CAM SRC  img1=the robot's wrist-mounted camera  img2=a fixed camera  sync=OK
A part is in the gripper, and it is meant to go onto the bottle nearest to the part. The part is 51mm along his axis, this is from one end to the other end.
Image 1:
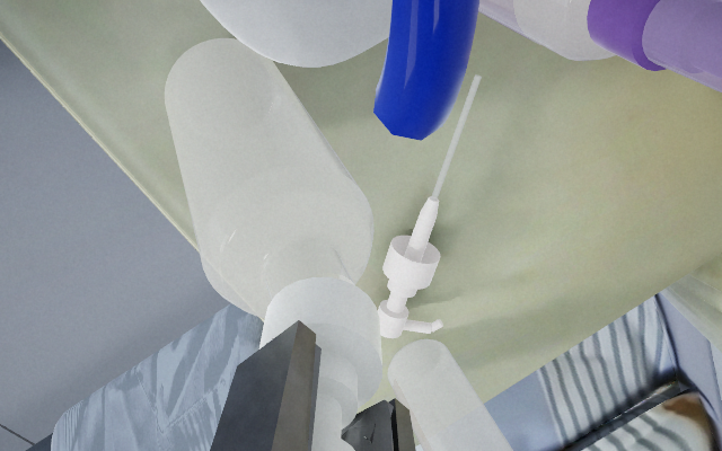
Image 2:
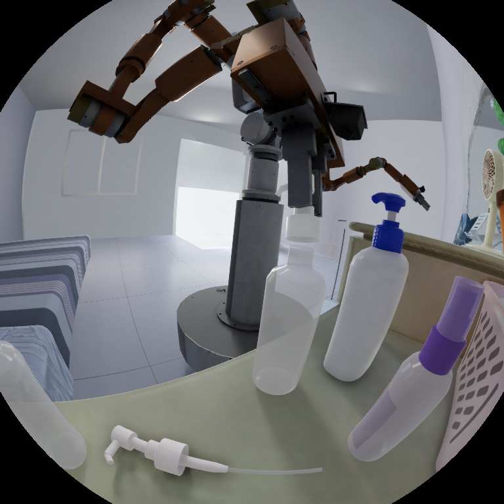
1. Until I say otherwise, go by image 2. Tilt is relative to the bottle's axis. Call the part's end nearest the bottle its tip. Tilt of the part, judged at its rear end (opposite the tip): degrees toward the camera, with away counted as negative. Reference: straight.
-19°
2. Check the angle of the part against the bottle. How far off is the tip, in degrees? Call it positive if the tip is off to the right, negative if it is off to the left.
+7°
